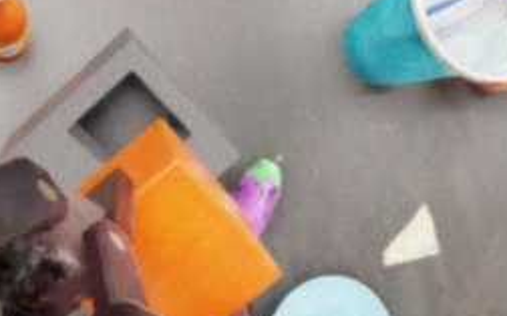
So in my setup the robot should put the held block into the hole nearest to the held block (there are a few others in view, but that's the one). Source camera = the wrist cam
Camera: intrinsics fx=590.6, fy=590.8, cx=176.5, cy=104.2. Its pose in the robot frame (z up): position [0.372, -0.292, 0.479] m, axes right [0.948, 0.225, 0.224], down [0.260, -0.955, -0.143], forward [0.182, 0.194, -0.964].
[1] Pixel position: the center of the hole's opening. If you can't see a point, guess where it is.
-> [130, 131]

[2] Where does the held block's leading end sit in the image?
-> [154, 209]

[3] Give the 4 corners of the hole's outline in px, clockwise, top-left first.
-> [66, 130], [131, 69], [192, 133], [128, 190]

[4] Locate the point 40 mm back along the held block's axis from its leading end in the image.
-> [166, 265]

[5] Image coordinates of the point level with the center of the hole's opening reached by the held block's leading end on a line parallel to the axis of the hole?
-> [138, 115]

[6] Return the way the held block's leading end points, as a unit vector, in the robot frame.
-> [0.00, 0.37, -0.93]

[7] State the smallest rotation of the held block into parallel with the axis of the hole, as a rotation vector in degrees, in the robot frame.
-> [3, 0, 0]

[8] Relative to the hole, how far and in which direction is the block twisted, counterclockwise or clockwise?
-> It's twisted 2.2° clockwise.

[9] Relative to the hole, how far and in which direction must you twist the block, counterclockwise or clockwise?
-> Twist it 2.2° counterclockwise.

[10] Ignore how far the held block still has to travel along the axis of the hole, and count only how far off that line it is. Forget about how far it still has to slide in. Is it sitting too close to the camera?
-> Yes

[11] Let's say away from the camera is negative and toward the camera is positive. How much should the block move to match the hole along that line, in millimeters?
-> -8.2 mm

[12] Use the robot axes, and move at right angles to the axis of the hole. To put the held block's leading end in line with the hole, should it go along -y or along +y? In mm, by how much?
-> -y, 8.8 mm

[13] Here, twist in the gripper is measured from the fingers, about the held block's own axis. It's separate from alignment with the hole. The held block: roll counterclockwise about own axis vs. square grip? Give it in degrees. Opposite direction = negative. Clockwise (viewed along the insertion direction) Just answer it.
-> -0.9
